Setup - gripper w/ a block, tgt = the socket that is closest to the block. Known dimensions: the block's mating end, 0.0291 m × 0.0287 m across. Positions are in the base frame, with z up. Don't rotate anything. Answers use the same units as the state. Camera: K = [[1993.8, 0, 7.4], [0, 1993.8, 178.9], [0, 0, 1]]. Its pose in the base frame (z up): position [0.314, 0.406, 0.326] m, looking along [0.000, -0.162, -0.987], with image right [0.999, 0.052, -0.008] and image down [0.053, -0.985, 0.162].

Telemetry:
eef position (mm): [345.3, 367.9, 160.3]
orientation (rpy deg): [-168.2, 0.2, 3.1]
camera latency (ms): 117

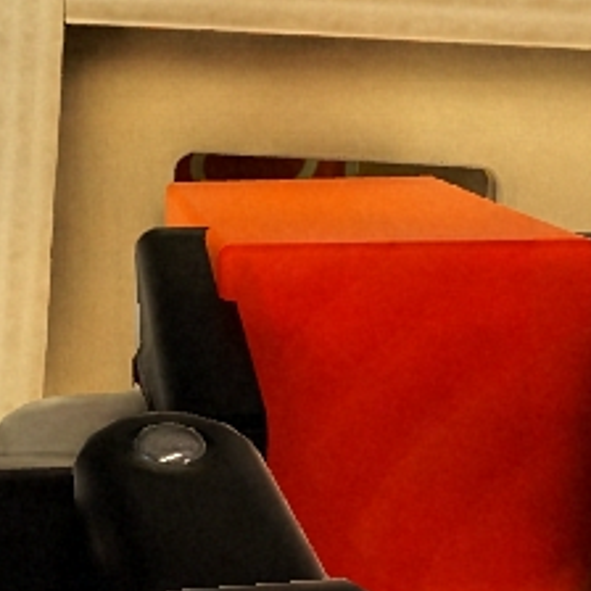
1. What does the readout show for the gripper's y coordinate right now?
367.9

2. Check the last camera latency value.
117 ms

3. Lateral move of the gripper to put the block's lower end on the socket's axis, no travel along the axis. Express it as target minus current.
[3.3, -1.8, 0.0]
